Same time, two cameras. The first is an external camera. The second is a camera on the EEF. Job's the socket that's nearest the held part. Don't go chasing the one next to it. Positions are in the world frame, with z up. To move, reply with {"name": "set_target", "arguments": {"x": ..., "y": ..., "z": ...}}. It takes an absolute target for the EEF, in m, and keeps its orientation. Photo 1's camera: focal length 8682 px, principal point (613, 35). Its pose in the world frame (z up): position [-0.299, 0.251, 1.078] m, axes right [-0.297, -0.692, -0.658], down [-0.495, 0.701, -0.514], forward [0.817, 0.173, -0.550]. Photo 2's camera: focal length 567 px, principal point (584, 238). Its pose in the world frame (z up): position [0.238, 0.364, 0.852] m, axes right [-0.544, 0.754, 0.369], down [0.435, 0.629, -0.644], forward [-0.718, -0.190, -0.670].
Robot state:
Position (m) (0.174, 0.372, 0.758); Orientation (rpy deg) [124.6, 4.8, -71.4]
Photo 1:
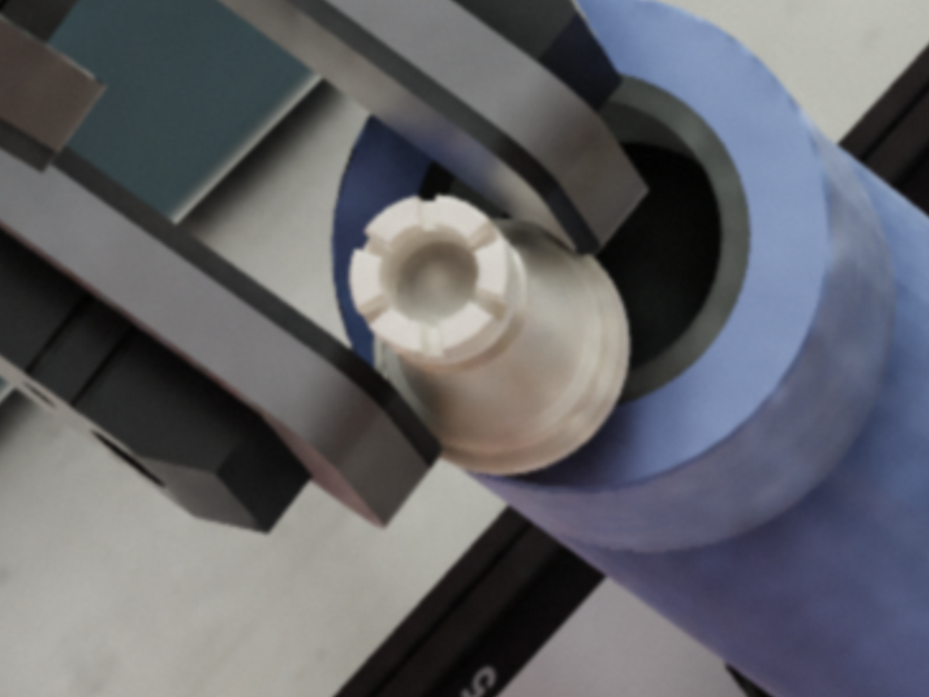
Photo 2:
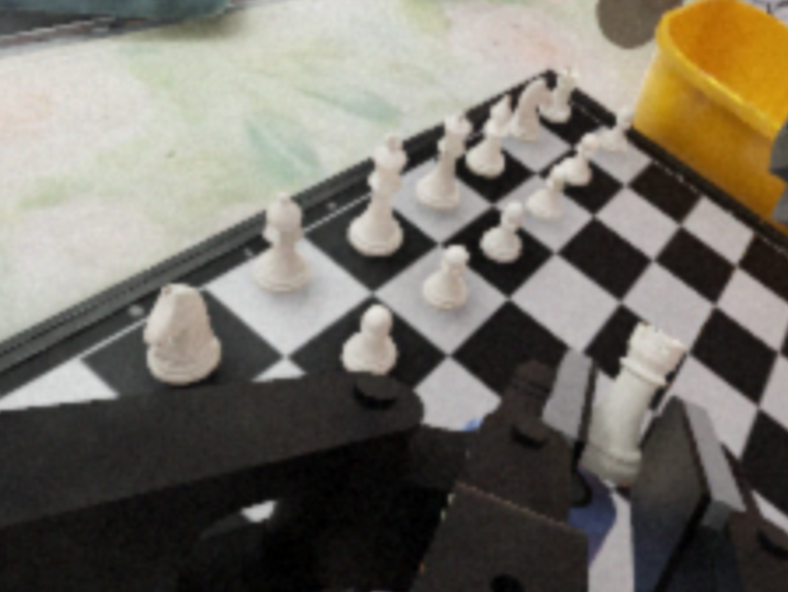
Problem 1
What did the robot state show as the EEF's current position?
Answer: (0.174, 0.372, 0.758)

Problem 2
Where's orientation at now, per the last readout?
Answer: [124.6, 4.8, -71.4]
